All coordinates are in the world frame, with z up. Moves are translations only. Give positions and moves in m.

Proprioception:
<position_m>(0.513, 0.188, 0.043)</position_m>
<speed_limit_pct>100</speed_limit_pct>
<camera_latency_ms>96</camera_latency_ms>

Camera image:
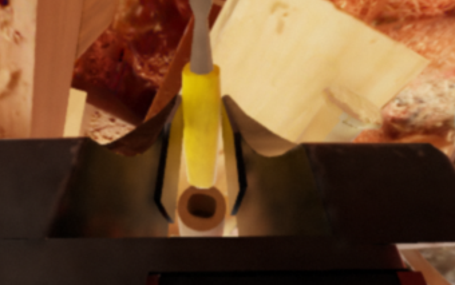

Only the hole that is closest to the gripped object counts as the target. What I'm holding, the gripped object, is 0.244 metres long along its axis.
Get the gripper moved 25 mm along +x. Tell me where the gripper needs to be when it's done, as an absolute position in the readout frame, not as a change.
(0.538, 0.188, 0.043)
